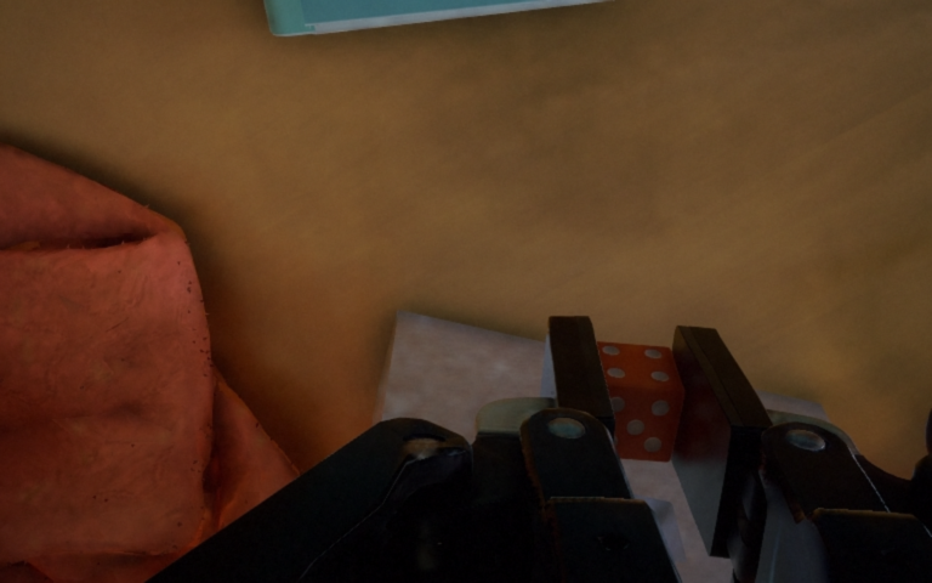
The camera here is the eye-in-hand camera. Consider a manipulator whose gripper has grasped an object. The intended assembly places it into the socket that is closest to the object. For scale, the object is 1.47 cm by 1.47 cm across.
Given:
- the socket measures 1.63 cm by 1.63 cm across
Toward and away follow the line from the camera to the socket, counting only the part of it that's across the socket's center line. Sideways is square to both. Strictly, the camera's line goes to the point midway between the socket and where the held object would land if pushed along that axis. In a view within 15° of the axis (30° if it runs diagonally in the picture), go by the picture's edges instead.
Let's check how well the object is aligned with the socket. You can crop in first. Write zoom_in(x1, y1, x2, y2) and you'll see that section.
zoom_in(430, 283, 730, 583)
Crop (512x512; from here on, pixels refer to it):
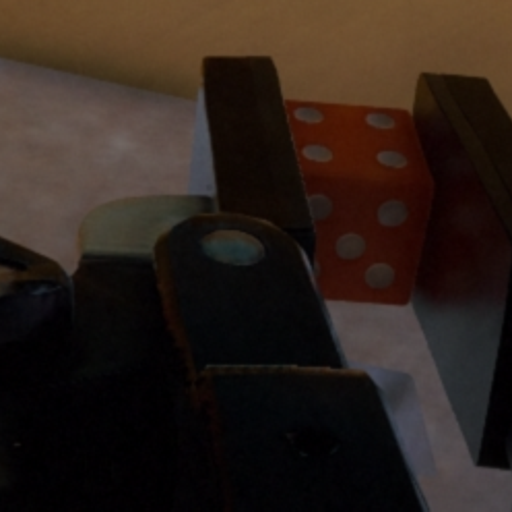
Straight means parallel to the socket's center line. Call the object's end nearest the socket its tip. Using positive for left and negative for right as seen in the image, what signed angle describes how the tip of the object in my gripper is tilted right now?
-9°
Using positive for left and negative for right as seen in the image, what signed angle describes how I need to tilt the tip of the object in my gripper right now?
9°
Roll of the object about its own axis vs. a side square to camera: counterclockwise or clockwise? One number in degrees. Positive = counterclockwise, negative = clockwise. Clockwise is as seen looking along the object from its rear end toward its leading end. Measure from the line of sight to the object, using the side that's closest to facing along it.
+13
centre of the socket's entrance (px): (352,409)
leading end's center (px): (327,261)
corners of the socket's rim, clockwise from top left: (272,345), (412,374), (439,479), (287,448)
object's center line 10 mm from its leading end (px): (342,178)
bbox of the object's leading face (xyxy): [249, 215, 410, 310]
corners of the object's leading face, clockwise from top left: (249,215), (386,226), (410,310), (262,299)
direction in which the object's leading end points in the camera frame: [-0.08, 0.89, 0.45]
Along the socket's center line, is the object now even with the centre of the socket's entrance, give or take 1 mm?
no
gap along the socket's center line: 16.7 mm
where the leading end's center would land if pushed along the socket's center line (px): (278,384)
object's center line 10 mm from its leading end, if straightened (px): (358,182)
